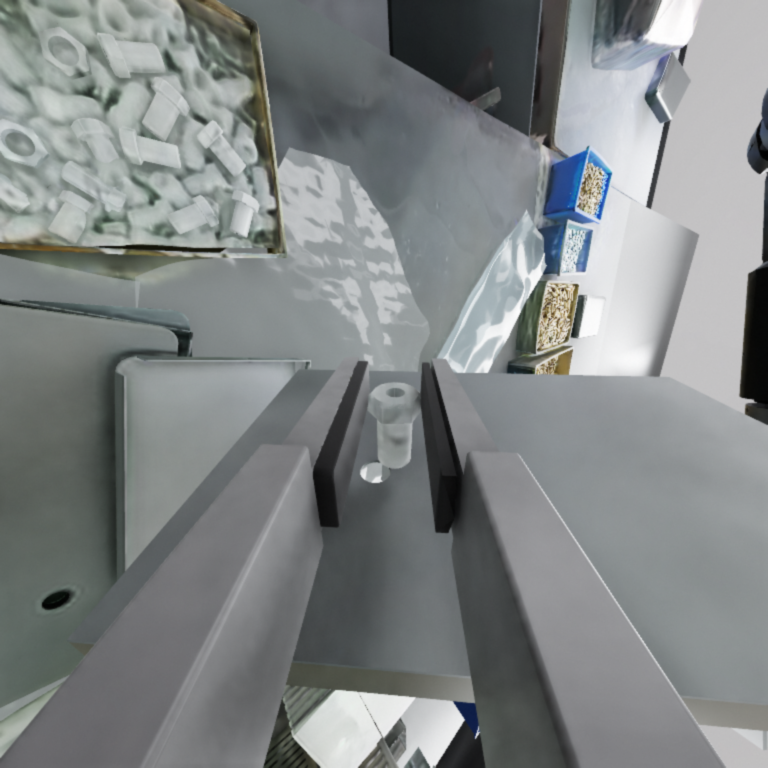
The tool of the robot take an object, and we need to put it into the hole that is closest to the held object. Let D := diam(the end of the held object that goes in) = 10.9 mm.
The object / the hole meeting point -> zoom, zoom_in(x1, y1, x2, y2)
zoom_in(280, 370, 480, 570)
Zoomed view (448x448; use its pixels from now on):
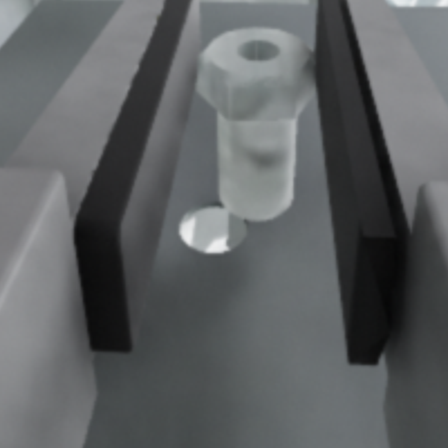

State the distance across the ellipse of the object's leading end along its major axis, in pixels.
73

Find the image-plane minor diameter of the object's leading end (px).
51

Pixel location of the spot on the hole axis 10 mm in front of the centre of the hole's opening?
(212, 180)

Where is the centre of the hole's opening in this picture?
(214, 227)

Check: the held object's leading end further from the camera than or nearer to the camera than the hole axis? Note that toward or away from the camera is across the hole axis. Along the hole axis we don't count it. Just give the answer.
nearer

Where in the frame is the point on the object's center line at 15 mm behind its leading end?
(257, 113)

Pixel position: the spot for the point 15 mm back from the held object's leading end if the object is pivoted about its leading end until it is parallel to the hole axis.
(256, 114)

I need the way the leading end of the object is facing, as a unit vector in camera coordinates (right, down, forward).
[0.00, 0.89, 0.45]

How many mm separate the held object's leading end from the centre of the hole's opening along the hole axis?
11 mm

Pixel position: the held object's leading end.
(255, 197)

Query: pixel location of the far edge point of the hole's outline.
(214, 203)

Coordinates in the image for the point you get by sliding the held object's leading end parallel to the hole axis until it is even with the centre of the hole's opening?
(255, 252)

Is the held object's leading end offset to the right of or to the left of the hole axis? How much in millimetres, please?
7 mm right

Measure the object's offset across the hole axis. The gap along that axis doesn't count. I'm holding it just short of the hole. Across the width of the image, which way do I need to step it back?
To the left.
